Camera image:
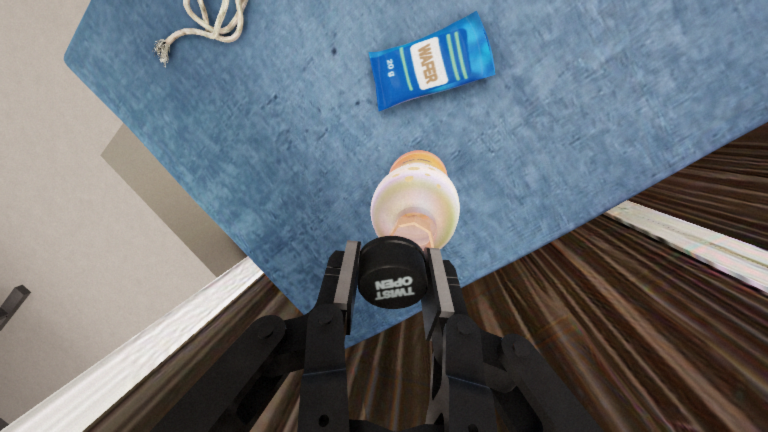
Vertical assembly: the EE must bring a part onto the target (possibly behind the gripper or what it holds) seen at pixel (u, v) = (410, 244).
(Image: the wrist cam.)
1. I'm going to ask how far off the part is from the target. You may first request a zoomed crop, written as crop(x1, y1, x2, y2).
crop(330, 170, 470, 310)
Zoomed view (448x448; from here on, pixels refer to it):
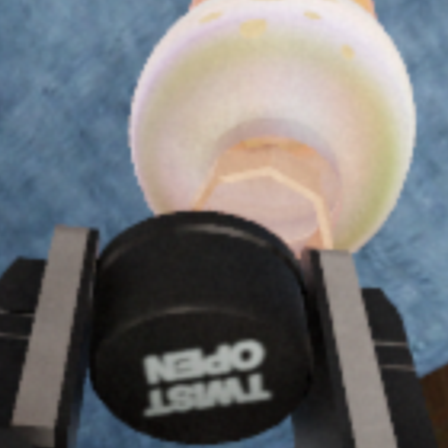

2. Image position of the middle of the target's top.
x=257, y=237

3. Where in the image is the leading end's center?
x=197, y=290

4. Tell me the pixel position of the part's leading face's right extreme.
x=302, y=300

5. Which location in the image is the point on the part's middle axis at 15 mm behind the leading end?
x=197, y=370

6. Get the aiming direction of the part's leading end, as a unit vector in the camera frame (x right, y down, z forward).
[0.02, -0.60, 0.80]

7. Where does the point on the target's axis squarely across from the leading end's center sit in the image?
x=247, y=305

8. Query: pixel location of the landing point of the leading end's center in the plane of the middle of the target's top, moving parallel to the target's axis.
x=215, y=225

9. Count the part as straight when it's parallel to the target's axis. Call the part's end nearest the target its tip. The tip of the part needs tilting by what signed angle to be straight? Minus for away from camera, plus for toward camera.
-17°

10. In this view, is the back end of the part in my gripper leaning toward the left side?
No

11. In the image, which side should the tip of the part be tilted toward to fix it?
Right
